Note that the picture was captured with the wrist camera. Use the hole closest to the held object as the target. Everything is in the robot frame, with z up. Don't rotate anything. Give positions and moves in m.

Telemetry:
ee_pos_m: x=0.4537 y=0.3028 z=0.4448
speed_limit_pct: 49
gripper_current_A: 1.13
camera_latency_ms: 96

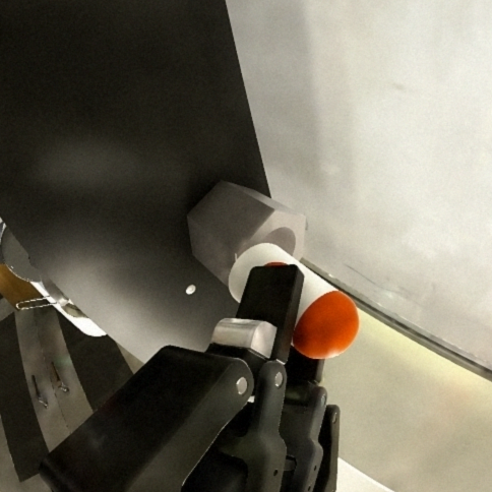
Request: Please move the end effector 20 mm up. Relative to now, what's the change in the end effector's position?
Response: x=0.0000 y=0.0000 z=0.0200
